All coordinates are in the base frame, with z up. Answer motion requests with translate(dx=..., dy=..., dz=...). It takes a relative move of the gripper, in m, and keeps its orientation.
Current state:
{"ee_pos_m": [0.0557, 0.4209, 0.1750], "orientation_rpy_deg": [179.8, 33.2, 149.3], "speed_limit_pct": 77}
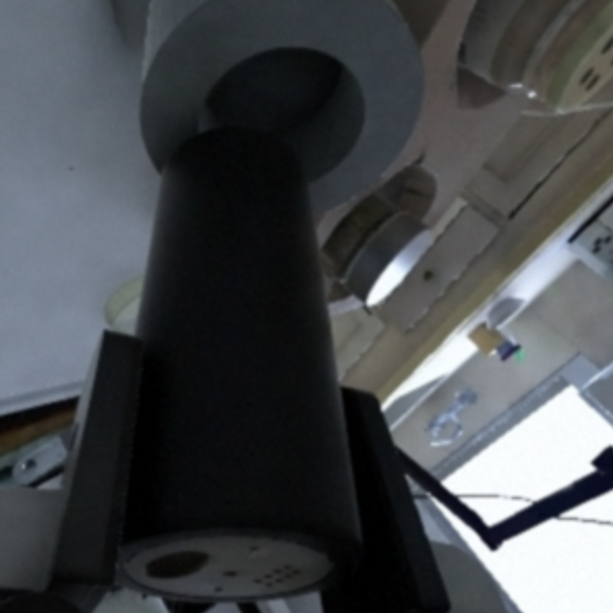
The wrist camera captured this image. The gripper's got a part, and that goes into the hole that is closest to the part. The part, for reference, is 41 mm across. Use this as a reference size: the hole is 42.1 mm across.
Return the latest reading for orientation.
[179.8, 33.2, 149.3]

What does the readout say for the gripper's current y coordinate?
0.4209

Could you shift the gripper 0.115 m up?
translate(dx=0.0000, dy=0.0000, dz=0.1150)
